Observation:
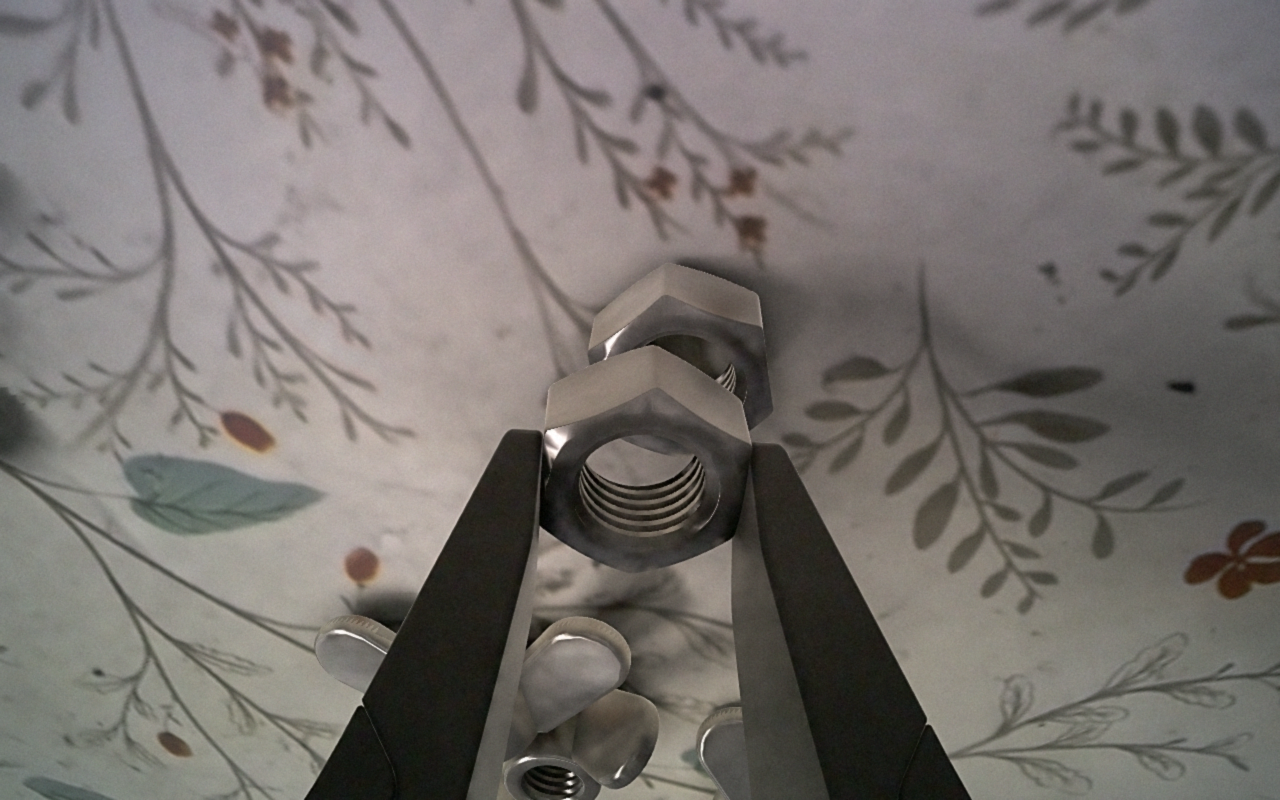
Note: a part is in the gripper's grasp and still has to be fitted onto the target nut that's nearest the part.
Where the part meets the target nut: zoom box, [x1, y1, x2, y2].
[420, 160, 860, 600]
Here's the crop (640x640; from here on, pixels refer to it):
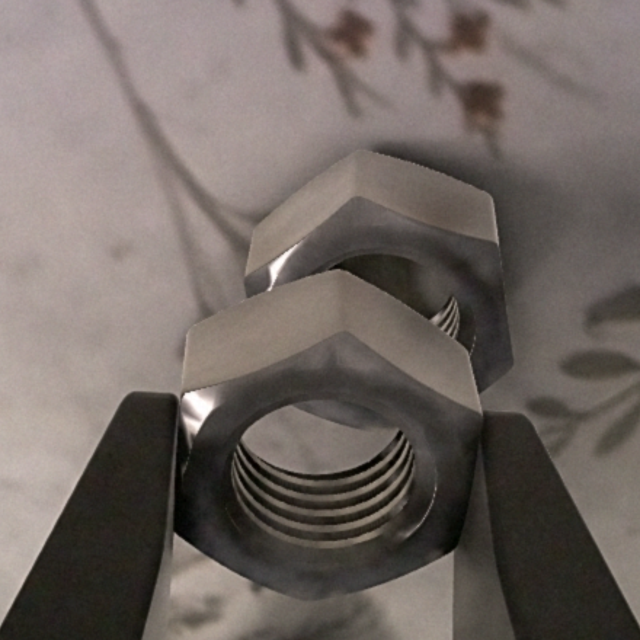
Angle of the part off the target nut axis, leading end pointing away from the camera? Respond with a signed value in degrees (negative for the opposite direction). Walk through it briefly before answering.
Leading end at (320, 397)
10 mm back along its center line: (324, 469)
If it were straight, that would be at (313, 472)
The difference has a component of 2.7 px closer to the camera
At about 10.08 px/mm, that's 2.7 / 10.08 = 0.3 mm
Its back end leans asin(0.3 / 10) = 2° that way, so its leading end points farther from the camera
Answer: 2
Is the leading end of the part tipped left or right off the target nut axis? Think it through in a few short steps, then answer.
Leading end at (320, 397)
10 mm back along its center line: (324, 469)
If it were straight, that would be at (313, 472)
The difference has a component of 10.4 px right
At about 12.83 px/mm, that's 10.4 / 12.83 = 0.8 mm
Its back end leans asin(0.8 / 10) = 5° that way, so its leading end points left
Answer: Left
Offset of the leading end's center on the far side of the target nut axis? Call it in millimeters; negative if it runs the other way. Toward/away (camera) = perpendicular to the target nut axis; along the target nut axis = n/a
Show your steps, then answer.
Leading end at (320, 397), target nut at (379, 331)
Gap along the axis ≈ 10.1 mm
Pushed straight on, it lands at (325, 333)
Its miss has a component of 5.0 px farther from the camera
Scale that way ≈ 9.32 px/mm
Offset = 5.0 / 9.32 = 0.5 mm
Answer: 0.5
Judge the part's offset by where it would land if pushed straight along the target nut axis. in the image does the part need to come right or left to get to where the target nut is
right
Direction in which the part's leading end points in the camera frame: [-0.03, -0.53, 0.85]
